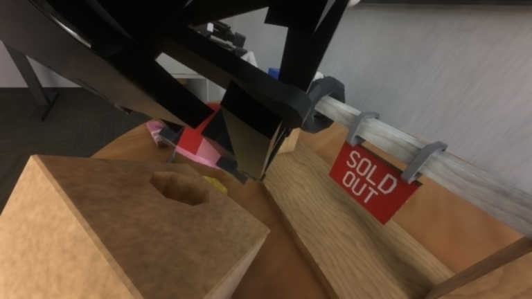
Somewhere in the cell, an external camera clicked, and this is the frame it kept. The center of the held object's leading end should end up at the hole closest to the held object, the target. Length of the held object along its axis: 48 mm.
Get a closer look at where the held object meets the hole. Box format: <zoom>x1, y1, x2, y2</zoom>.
<zoom>40, 0, 260, 220</zoom>
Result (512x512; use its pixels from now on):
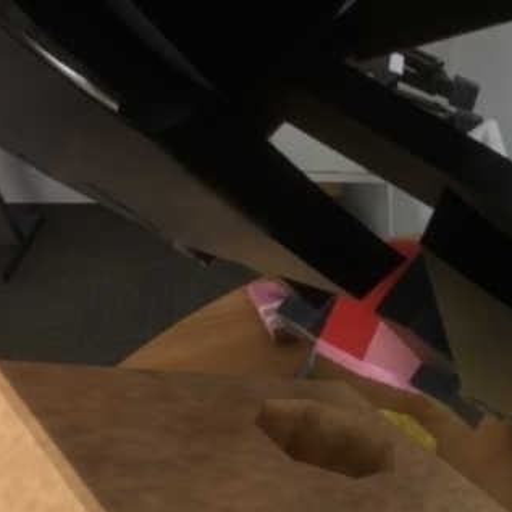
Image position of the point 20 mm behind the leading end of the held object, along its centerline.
(427, 266)
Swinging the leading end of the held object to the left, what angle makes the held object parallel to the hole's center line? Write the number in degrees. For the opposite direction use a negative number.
5
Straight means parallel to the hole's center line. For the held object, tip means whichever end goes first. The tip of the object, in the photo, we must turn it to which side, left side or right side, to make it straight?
left
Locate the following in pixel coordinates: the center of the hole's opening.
(331, 434)
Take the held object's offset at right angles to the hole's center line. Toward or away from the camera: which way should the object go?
Toward the camera
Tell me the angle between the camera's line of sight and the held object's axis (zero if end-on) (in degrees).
81
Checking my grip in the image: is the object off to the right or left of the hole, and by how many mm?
Right, 1.8 mm
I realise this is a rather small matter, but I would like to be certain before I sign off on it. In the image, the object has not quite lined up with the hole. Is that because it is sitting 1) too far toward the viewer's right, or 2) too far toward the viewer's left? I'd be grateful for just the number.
1
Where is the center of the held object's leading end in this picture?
(380, 369)
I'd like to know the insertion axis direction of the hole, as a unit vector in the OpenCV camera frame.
[-0.50, 0.86, 0.05]
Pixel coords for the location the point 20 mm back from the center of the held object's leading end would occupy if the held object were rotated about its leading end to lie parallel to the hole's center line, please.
(436, 270)
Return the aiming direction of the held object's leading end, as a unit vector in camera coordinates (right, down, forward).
[-0.41, 0.91, -0.02]
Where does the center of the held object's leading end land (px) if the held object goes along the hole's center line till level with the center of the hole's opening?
(343, 435)
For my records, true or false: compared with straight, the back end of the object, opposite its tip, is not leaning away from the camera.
False
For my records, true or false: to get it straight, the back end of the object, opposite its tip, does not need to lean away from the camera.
True
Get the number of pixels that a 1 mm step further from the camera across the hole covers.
2.6
